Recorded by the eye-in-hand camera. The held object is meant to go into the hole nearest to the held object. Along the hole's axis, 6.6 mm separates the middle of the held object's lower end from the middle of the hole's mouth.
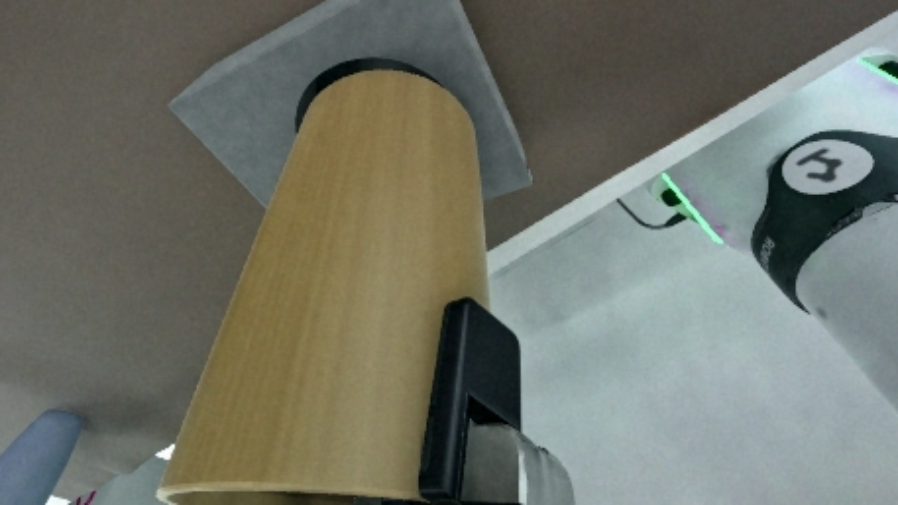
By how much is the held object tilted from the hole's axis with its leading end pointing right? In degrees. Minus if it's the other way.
-2
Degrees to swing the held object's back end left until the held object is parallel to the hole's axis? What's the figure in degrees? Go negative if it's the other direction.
2
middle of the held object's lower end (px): x=389, y=141
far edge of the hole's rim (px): x=367, y=200
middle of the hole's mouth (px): x=379, y=138
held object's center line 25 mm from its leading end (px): x=384, y=180
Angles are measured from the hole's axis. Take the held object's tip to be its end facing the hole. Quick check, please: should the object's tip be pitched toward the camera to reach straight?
No
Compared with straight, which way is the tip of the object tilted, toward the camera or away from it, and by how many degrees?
Toward the camera, 8°
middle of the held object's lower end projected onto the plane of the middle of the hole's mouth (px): x=390, y=134
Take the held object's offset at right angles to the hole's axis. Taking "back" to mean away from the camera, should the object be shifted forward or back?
back
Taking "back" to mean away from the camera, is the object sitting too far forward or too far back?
too far forward
